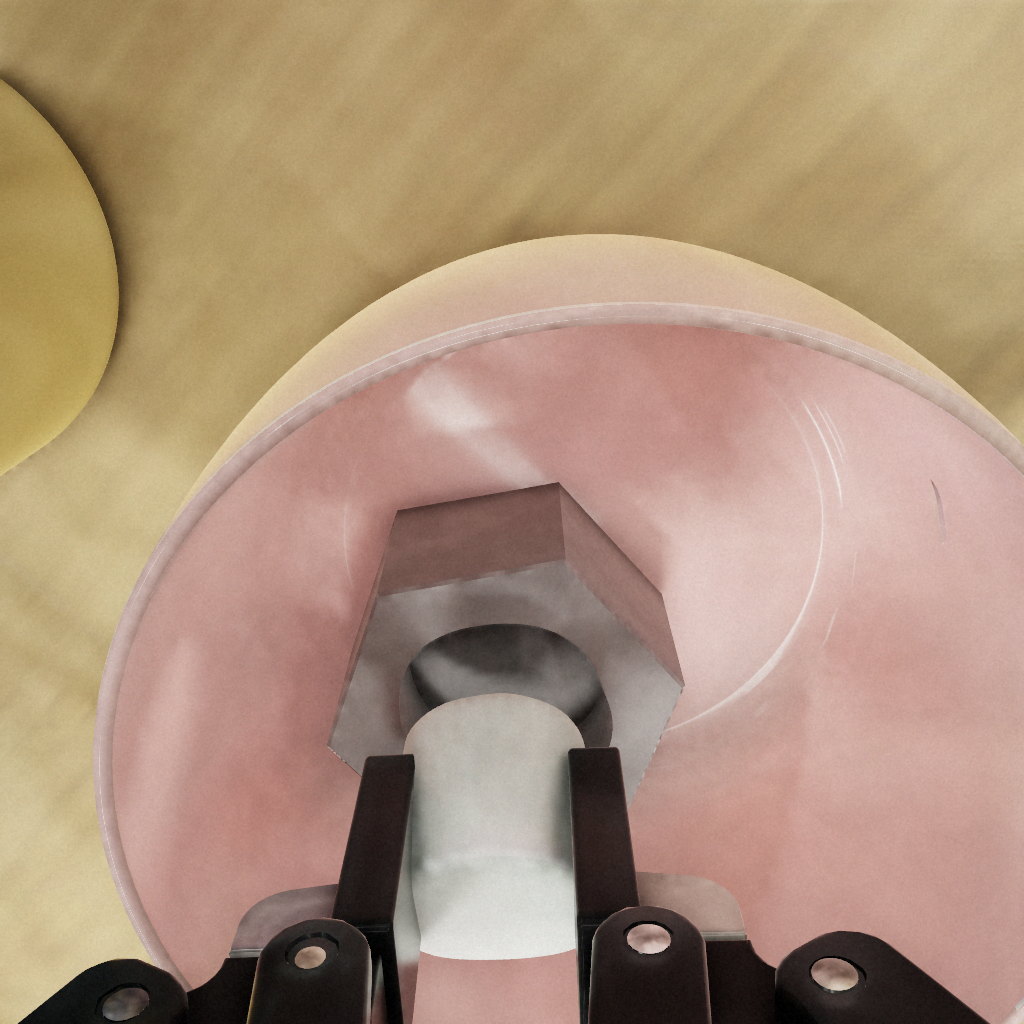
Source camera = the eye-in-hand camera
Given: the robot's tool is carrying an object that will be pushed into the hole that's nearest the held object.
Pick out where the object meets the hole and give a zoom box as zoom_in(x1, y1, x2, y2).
zoom_in(200, 430, 730, 960)
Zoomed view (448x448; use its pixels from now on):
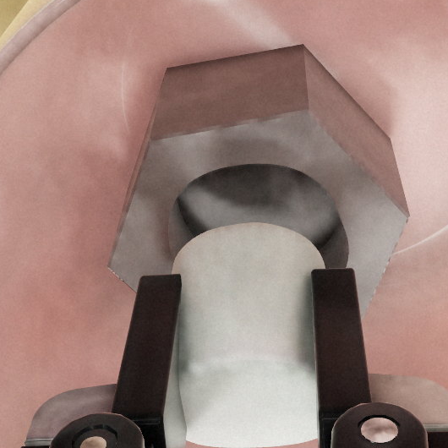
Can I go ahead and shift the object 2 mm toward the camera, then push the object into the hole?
Not yet. That move goes the wrong way. Tilt the object's tail end 19 deg toward the camera, pivoting on its leading end. Move the object 2 mm away from the camera. Then slide it straight in.
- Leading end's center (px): (251, 266)
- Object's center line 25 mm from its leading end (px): (251, 392)
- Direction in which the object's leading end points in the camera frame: [-0.01, -0.66, 0.75]
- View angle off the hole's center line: 33 deg
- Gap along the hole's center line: 12 mm
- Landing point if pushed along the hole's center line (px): (252, 232)
